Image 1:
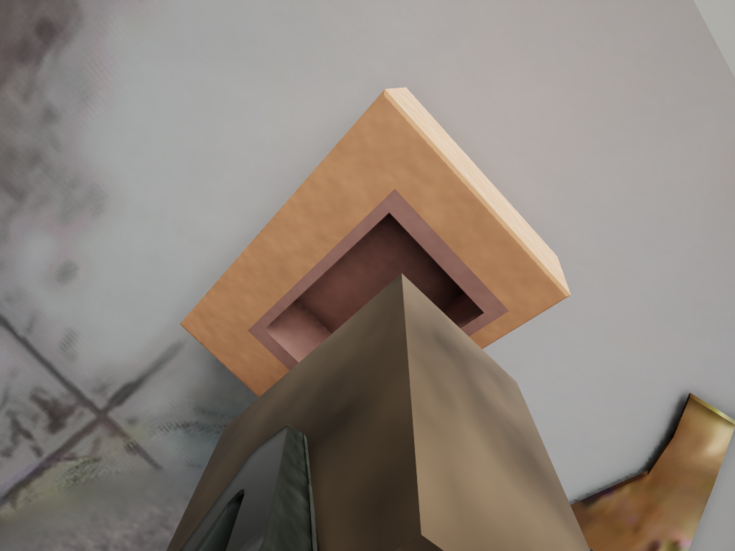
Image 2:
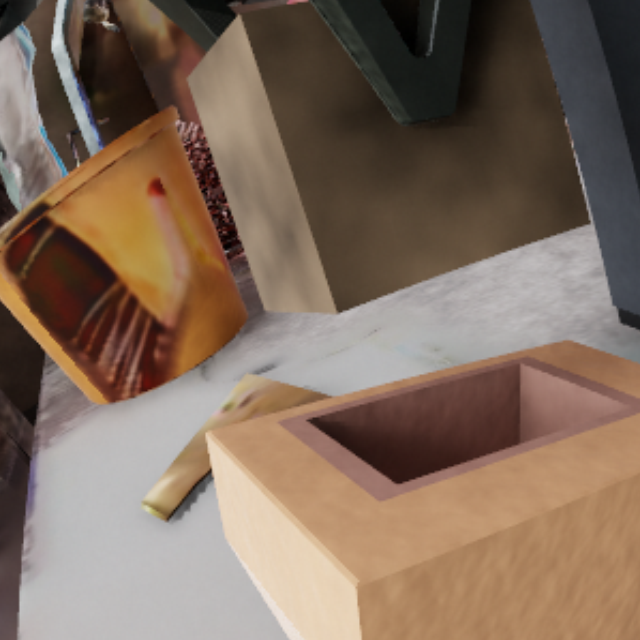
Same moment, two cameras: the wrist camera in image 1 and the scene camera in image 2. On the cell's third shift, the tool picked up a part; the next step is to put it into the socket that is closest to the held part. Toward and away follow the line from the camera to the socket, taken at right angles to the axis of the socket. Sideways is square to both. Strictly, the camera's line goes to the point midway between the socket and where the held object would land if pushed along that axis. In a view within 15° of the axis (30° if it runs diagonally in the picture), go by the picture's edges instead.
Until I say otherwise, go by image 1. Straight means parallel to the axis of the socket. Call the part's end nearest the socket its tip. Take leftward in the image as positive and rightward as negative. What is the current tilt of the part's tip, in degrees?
12.0°

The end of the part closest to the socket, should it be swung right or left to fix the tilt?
It should be swung right.

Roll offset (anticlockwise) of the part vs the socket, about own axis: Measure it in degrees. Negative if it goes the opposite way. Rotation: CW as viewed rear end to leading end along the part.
-0.7

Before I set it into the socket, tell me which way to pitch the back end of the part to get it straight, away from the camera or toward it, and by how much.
Away from the camera by 5.2°
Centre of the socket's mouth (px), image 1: [363, 321]
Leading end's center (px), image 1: [363, 405]
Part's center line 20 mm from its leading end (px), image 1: [359, 457]
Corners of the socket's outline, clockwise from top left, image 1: [263, 329], [389, 212], [484, 312], [343, 405]
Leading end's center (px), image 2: [426, 263]
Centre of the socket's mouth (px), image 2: [471, 411]
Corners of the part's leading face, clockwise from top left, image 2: [265, 311], [484, 232], [591, 223], [337, 314]
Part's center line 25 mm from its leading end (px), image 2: [400, 177]
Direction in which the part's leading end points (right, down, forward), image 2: [0.28, 0.87, 0.41]
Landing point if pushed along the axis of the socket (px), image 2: [432, 404]
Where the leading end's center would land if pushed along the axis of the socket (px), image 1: [392, 334]
